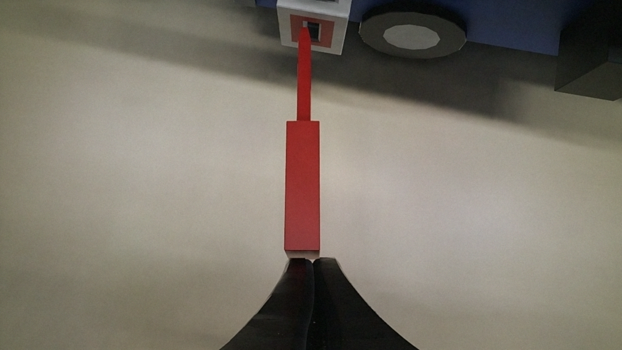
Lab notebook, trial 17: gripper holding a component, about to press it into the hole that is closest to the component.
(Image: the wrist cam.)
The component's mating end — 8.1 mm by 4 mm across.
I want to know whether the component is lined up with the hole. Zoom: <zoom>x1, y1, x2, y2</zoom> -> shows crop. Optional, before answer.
<zoom>220, 0, 360, 140</zoom>
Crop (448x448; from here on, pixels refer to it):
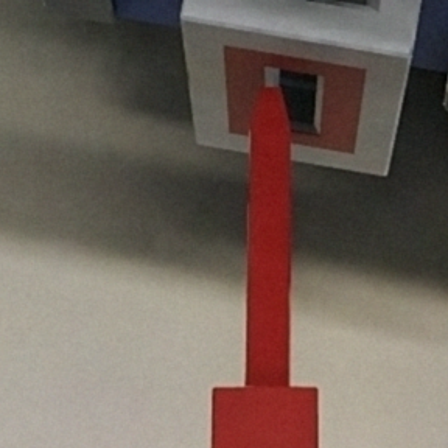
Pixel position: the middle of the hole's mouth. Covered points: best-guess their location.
[293, 101]
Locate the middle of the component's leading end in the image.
[271, 102]
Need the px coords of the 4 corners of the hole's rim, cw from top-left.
[269, 69], [319, 78], [314, 131], [269, 123]
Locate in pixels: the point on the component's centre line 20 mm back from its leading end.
[270, 281]
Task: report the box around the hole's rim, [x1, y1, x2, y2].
[269, 69, 319, 131]
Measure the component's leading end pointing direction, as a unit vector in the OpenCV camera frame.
[0.00, -0.96, 0.30]
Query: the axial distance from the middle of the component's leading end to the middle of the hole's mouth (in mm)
2.0
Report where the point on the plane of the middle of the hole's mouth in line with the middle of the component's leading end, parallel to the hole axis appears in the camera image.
[274, 83]
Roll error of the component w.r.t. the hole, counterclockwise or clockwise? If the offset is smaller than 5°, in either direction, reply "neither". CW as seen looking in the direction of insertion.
neither
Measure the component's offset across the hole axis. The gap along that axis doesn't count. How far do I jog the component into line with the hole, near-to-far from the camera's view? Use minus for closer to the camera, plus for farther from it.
+3.6 mm
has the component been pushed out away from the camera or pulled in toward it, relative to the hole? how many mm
pulled in toward the camera, 3.6 mm
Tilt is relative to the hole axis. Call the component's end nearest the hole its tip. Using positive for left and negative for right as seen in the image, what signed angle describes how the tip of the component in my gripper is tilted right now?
9°
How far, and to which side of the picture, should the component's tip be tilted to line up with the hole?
9° to the right
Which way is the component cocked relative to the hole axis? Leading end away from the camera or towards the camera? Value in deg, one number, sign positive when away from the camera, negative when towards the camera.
12
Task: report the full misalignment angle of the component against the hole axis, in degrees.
15
